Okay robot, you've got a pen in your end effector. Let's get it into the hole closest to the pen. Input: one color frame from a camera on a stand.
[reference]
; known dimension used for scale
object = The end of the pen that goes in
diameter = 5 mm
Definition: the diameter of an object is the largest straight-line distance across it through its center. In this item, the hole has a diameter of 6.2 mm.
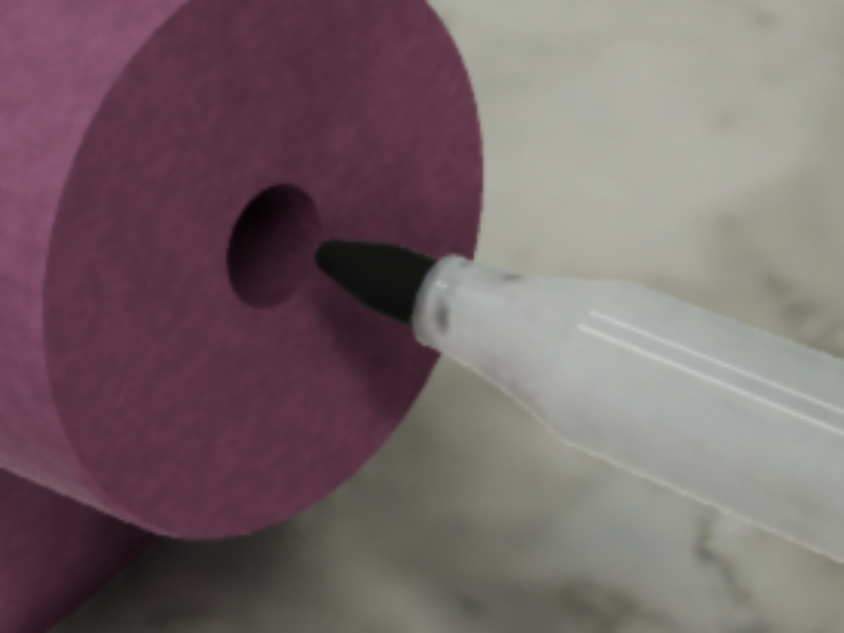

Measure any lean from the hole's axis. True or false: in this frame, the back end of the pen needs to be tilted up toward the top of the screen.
True
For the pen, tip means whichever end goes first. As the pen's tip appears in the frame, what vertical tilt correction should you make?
Tip tilted down
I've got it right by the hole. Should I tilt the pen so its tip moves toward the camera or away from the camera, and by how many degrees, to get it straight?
Tip away from the camera, 14°
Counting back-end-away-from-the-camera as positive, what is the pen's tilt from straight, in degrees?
14 degrees
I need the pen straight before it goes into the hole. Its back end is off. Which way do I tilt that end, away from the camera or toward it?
Toward the camera.
